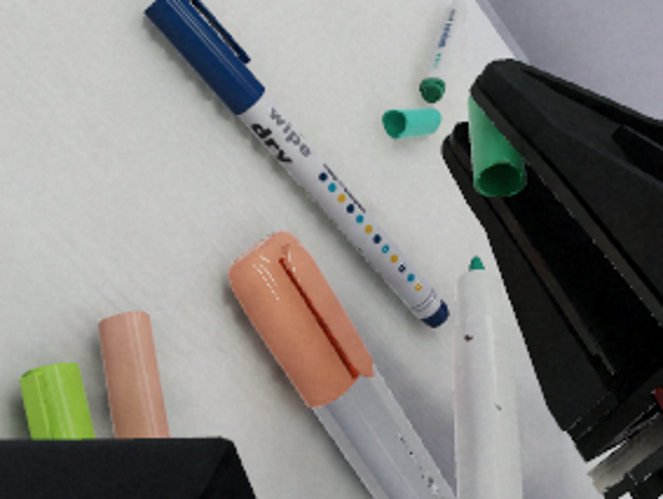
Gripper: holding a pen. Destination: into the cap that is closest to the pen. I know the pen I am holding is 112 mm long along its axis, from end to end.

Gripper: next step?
Swing the pen's rear end 6 degrees towards the camera, pivoting on its leading end. Shift the pen 7 mm right and 2 mm towards the camera. Then slide it straight in.
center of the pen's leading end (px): (475, 256)
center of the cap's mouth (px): (500, 180)
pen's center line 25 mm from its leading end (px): (482, 361)
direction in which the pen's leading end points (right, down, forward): [0.00, -0.84, 0.54]
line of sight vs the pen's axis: 55 degrees

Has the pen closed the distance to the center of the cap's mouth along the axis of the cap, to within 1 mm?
no
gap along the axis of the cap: 21 mm
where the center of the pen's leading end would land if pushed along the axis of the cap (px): (470, 188)
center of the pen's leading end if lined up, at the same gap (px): (508, 248)
